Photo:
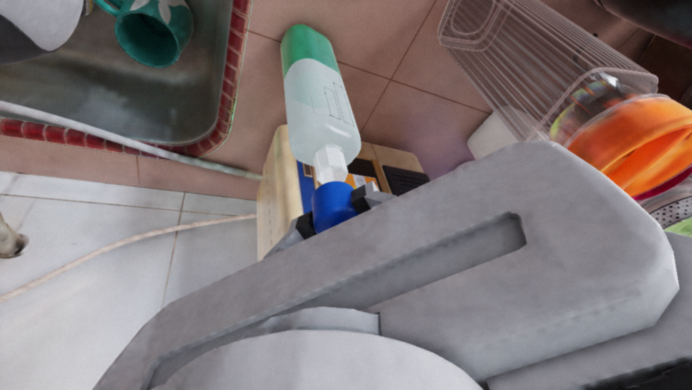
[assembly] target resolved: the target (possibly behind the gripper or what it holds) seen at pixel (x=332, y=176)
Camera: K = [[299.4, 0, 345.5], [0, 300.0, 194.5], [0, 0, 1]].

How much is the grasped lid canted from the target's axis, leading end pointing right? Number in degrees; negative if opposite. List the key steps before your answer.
Leading end at [334, 198]
20 mm back along its center line: [338, 220]
If it were straight, that would be at [339, 224]
The difference has a component of 0.6 px left
At about 1.68 px/mm, that's 0.6 / 1.68 = 0.4 mm
Its tail end leans asin(0.4 / 20) = 1° that way, so its leading end points right
Answer: 1
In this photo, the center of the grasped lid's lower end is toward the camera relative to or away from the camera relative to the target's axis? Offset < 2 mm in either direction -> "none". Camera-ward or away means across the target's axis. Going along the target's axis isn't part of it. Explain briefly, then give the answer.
Leading end at [334, 198], target at [332, 176]
Gap along the axis ≈ 30.2 mm
Pushed straight on, it lands at [327, 164]
Its miss has a component of 12.3 px toward the camera
Scale that way ≈ 0.95 px/mm
Offset = 12.3 / 0.95 = 12.9 mm
Answer: Toward
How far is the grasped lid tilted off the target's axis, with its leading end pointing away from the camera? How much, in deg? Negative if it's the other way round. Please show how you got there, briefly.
Leading end at [334, 198]
20 mm back along its center line: [338, 220]
If it were straight, that would be at [339, 224]
The difference has a component of 3.1 px toward the camera
At about 0.92 px/mm, that's 3.1 / 0.92 = 3.4 mm
Its tail end leans asin(3.4 / 20) = 10° that way, so its leading end points away from the camera
Answer: 10
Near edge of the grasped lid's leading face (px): [330, 180]
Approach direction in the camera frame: [-0.18, -0.77, 0.61]
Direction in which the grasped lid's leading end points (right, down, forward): [-0.14, -0.66, 0.74]
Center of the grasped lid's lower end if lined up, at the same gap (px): [339, 209]
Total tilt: 10°
